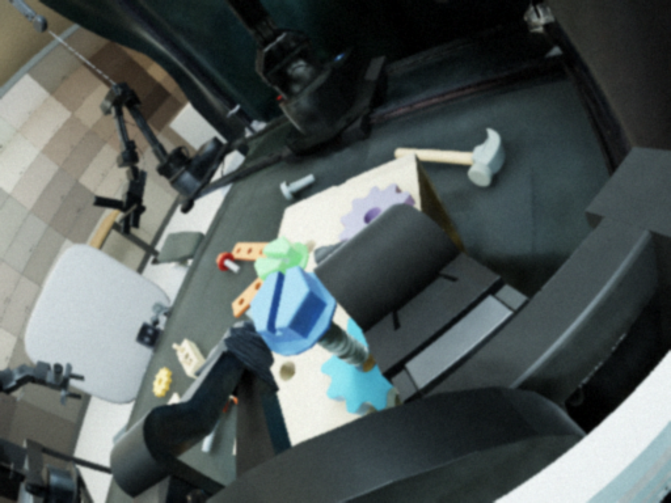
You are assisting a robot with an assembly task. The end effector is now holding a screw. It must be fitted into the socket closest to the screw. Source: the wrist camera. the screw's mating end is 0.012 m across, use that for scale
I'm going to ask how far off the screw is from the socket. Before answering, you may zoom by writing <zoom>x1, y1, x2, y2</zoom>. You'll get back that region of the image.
<zoom>270, 270, 410, 410</zoom>
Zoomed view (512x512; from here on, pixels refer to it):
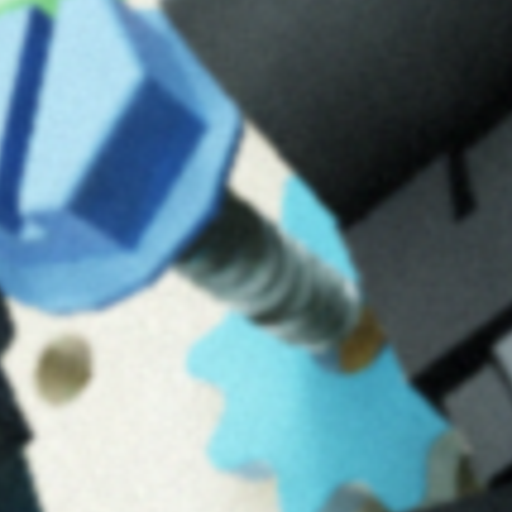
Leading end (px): (326, 313)
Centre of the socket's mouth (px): (349, 326)
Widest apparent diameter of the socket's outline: 100 px
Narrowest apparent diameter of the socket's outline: 81 px
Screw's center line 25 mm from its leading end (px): (223, 240)
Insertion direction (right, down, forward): [0.57, 0.52, 0.63]
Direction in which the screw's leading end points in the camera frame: [0.52, 0.56, 0.65]
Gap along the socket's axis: 6 mm
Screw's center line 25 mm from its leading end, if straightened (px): (212, 247)
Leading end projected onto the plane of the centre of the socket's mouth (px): (349, 326)

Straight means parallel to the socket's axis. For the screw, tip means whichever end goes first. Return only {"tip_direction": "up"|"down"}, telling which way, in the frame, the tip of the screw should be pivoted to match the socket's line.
{"tip_direction": "up"}

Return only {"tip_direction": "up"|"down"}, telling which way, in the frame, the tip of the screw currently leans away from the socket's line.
{"tip_direction": "down"}

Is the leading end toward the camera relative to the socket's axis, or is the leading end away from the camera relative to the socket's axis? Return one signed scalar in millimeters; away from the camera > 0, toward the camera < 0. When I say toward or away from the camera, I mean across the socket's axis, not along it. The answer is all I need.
0

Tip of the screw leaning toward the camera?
No

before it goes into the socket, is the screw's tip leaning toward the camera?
no
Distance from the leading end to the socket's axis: 0 mm
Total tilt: 3.5°
